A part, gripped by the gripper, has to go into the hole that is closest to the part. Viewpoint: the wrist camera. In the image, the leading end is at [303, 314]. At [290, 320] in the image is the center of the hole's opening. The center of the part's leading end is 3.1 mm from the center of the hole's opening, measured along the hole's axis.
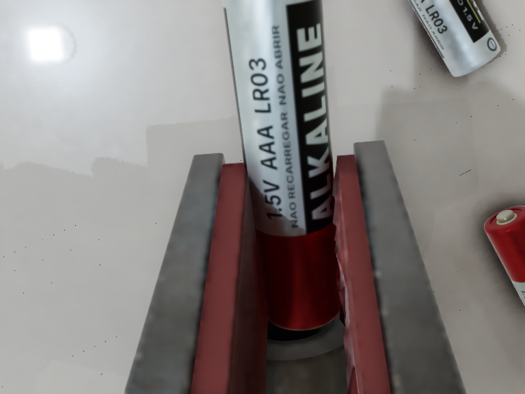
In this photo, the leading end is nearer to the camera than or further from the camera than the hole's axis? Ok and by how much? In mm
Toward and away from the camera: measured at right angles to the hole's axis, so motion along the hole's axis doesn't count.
nearer, 4.6 mm

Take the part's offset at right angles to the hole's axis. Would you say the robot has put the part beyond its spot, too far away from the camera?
No

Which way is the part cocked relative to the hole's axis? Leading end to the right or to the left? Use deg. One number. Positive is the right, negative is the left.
-0.1

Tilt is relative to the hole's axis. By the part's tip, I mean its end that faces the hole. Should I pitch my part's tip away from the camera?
No.

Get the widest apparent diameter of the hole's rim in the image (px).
78 px

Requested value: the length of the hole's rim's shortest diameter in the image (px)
38 px

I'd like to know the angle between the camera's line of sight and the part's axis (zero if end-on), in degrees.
53.4°

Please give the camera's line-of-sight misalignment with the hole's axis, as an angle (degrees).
61.9°

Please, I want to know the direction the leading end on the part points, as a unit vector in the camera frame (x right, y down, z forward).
[0.11, 0.90, 0.42]

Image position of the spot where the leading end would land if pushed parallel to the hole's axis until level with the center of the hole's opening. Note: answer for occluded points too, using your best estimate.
[305, 335]

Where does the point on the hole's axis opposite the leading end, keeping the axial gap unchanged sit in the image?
[287, 300]
